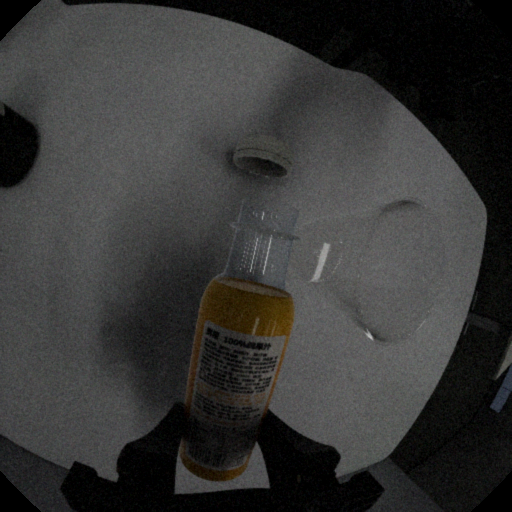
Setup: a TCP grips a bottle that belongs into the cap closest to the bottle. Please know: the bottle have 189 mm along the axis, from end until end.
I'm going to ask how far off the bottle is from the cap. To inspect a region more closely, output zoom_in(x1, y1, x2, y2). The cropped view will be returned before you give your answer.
zoom_in(80, 90, 390, 400)
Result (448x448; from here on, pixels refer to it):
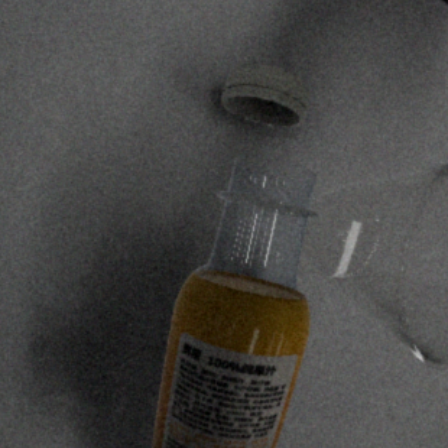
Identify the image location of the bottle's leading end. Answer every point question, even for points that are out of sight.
[275, 168]
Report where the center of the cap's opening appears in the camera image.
[262, 112]
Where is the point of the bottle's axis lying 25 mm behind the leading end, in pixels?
[261, 231]
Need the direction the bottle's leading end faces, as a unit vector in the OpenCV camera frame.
[0.22, -0.98, -0.01]
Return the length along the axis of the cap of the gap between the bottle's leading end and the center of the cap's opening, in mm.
27 mm
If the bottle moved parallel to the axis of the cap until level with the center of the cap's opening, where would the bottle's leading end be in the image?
[290, 105]
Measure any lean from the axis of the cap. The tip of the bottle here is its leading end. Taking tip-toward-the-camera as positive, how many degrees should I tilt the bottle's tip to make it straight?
3 degrees
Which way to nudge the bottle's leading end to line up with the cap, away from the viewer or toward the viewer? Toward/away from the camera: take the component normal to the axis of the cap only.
Away
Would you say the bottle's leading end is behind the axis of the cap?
No
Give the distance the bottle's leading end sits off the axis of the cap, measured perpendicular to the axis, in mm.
21 mm
